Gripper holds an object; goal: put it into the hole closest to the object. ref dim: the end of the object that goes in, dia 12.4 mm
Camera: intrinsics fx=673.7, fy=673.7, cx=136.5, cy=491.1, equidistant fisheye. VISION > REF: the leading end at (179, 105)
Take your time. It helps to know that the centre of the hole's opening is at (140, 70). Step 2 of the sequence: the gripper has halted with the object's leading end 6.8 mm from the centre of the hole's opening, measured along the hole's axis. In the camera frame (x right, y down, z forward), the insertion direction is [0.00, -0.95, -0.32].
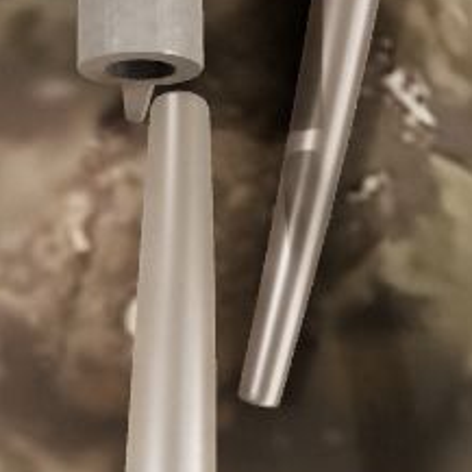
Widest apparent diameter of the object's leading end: 59 px
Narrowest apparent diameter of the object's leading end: 32 px
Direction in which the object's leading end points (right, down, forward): [0.04, -1.00, 0.05]
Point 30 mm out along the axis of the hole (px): (140, 228)
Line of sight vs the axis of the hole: 73°
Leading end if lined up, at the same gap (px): (140, 104)
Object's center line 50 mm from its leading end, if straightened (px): (178, 374)
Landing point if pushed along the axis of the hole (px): (179, 70)
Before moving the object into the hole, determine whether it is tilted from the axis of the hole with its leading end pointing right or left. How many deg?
Right, 1°
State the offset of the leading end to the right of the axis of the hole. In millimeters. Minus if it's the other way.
7
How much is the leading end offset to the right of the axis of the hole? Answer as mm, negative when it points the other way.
7
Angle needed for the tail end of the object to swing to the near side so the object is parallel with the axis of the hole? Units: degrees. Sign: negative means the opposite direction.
-22
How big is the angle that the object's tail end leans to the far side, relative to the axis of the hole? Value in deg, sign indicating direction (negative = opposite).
-22
